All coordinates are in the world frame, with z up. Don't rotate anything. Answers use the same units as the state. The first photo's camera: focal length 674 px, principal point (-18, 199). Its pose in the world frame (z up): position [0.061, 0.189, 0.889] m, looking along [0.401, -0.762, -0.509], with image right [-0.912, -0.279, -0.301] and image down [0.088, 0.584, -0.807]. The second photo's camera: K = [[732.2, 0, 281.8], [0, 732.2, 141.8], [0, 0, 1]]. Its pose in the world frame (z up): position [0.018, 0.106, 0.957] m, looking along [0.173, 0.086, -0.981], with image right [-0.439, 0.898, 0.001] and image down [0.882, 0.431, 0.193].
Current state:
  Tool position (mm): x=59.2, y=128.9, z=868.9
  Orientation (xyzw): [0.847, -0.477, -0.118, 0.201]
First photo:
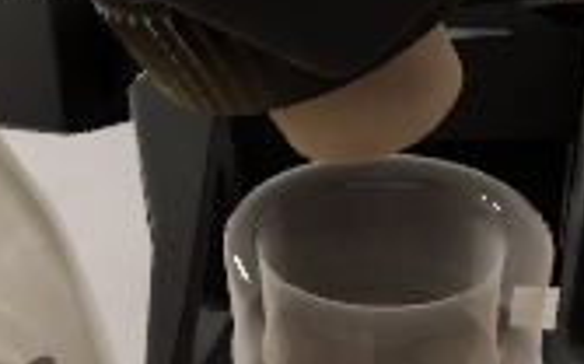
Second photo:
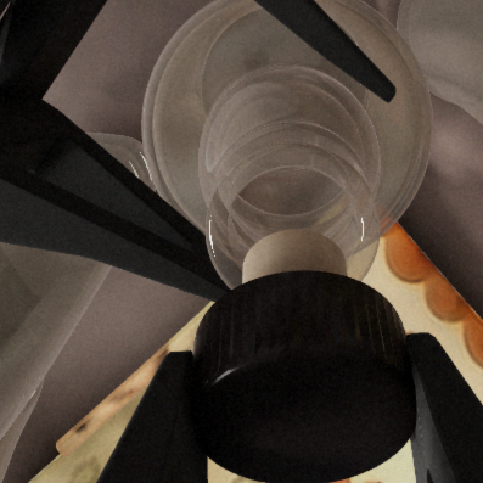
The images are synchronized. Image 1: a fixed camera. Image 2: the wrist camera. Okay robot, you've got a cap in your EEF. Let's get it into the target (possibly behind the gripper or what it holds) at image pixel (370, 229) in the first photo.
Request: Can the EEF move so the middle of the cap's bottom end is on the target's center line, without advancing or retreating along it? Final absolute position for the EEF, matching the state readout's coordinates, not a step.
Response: x=59.3, y=129.0, z=868.9

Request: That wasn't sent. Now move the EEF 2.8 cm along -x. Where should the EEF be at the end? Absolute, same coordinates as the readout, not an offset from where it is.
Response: x=31.2, y=128.9, z=868.9
